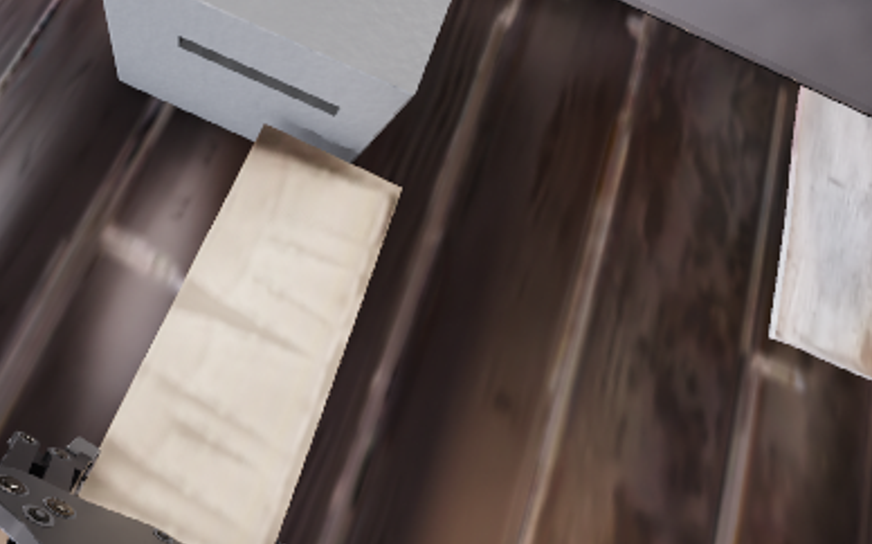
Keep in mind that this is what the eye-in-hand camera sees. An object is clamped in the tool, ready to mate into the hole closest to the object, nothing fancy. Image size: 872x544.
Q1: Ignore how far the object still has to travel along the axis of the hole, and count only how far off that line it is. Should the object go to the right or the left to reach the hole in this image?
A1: The left
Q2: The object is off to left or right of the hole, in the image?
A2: Right
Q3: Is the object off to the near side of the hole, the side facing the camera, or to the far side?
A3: far
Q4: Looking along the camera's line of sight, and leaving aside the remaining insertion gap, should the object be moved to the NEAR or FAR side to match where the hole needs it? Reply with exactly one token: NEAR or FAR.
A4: NEAR
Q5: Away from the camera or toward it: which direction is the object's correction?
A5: Toward the camera.
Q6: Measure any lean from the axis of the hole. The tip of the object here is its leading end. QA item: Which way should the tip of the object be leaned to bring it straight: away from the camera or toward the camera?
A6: The tip should be leaned 6° toward the camera.
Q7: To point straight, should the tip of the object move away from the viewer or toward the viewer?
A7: toward
